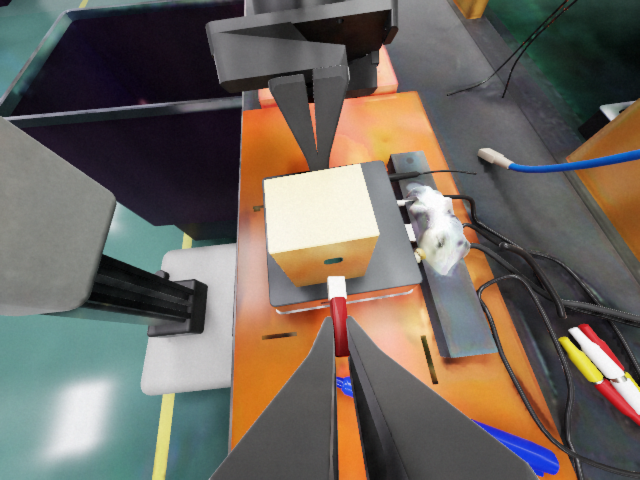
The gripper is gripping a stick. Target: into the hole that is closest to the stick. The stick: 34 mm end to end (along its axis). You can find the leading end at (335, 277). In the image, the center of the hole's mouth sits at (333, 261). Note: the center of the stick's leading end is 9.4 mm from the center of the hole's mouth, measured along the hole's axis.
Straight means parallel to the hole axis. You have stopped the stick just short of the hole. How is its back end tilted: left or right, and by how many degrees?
Left, 6°

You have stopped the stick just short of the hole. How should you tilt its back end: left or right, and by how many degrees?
Right, 6°

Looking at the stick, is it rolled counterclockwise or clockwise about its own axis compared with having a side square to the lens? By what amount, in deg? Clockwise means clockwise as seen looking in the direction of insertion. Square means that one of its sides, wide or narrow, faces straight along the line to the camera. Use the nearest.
Hard to tell from this view: somewhere between 22° clockwise and 6° counterclockwise. I'd look again from closer, or from another side.

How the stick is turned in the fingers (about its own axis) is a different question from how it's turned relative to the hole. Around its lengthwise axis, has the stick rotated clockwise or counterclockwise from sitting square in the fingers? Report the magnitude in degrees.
Can't tell exactly from this view: somewhere between 21° clockwise and 7° counterclockwise. A closer look or another angle would help.

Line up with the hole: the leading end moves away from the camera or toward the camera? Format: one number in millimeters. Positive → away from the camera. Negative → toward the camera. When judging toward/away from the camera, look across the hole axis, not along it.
4

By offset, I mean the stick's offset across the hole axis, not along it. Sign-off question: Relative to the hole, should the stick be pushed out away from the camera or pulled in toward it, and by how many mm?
Out away from the camera, 4 mm
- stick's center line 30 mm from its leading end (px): (341, 346)
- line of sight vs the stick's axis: 76°
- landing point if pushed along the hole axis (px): (332, 258)
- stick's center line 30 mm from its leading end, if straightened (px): (348, 345)
